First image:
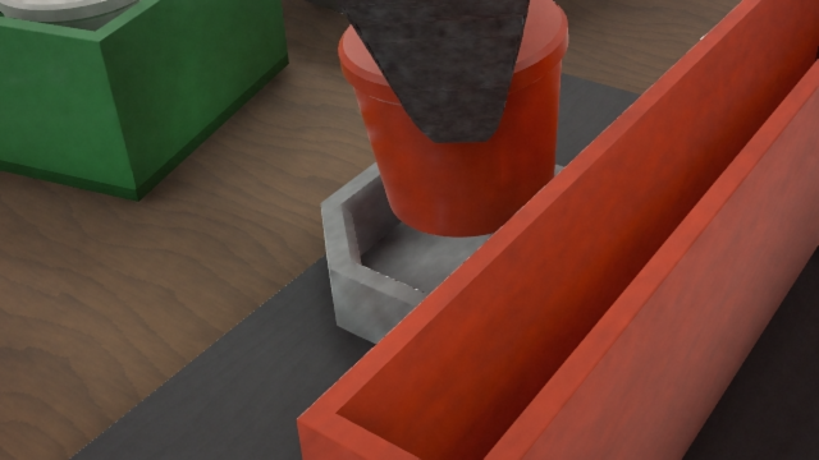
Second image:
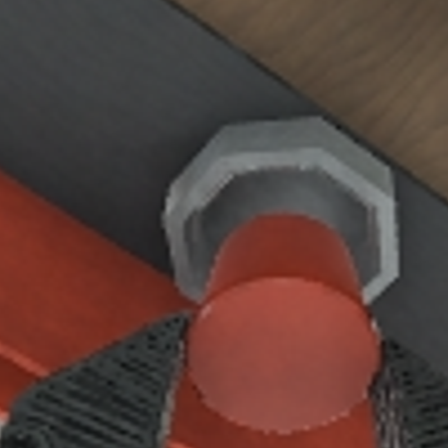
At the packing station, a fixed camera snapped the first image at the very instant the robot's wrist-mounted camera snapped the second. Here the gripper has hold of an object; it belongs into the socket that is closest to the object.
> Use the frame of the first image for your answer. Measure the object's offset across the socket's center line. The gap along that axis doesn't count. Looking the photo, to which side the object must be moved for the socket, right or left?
Left
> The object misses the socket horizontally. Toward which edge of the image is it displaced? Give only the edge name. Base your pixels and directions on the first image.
right
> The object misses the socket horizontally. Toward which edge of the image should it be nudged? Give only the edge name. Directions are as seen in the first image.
left
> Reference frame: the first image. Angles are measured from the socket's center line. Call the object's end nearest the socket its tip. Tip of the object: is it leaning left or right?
Right.
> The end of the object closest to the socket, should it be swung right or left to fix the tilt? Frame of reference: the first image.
It should be swung left.
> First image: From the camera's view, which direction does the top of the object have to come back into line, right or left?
Right
